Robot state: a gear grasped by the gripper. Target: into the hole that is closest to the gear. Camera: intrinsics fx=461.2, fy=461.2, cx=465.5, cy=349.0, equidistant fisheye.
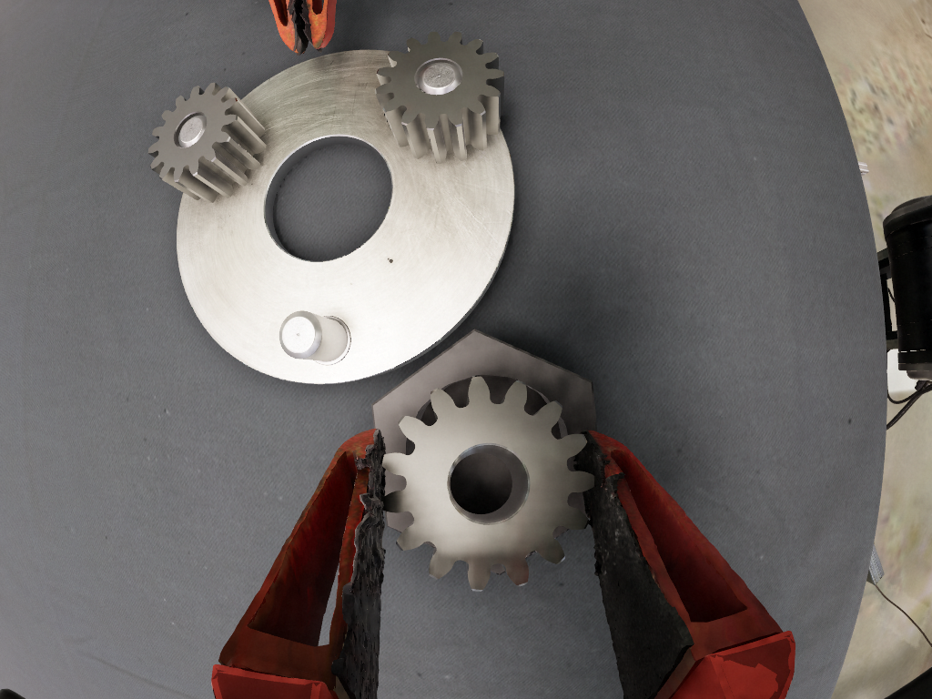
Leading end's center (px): [481, 483]
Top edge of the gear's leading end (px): [480, 398]
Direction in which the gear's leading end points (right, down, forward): [-0.03, 0.28, 0.96]
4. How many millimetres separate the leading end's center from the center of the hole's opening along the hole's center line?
Hard to tell from nearly end-on: probably 1 to 14 mm. A look from the side would help.
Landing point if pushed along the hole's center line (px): [482, 474]
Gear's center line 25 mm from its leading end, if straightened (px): [478, 513]
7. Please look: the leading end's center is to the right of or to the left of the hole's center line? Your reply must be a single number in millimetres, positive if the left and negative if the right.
1.6
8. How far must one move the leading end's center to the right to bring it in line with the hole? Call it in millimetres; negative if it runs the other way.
1.6
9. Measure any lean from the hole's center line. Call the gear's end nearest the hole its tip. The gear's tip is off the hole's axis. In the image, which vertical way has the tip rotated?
Down
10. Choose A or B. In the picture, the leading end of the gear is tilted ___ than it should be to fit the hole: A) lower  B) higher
A
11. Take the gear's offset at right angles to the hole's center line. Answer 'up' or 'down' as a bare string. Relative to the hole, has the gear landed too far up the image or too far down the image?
down
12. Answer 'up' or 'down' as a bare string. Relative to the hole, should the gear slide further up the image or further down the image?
up
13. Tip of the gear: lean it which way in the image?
Right
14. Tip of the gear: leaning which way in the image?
Left
